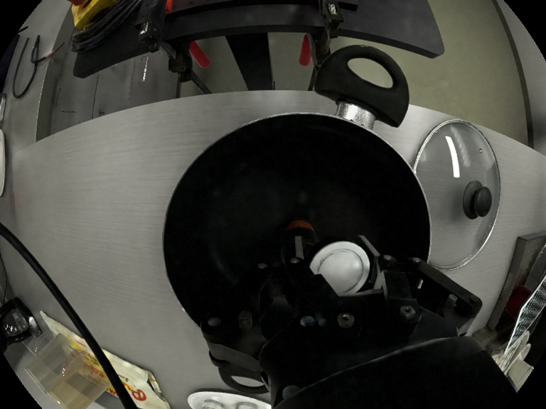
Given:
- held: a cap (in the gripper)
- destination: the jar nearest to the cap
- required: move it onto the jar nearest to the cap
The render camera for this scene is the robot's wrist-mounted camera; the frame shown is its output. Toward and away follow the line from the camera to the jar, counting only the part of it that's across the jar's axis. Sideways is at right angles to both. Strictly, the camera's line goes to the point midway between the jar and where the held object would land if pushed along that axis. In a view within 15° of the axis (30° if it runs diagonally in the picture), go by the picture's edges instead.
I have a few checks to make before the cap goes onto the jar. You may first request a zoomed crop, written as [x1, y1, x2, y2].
[250, 150, 410, 310]
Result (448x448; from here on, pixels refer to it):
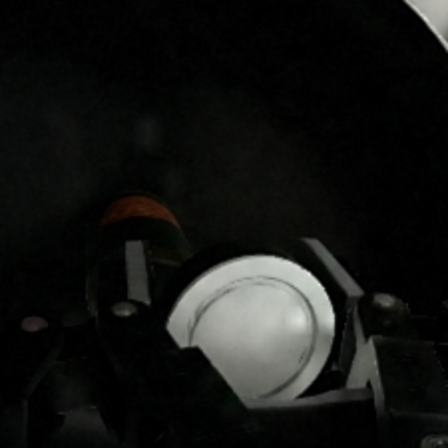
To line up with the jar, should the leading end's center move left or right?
left
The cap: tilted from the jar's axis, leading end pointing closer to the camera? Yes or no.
no
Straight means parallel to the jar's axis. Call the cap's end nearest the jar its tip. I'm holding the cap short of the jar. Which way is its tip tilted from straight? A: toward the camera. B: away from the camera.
B
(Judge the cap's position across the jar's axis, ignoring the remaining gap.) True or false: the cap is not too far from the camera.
True
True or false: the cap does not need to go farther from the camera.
False
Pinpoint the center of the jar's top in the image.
(152, 312)
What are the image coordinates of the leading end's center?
(236, 318)
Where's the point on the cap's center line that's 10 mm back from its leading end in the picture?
(246, 334)
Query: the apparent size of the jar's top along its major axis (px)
118
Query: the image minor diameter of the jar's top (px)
104
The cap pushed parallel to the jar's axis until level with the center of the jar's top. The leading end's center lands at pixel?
(208, 267)
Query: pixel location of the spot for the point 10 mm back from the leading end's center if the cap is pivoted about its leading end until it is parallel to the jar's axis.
(246, 336)
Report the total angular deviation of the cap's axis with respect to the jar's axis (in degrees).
3
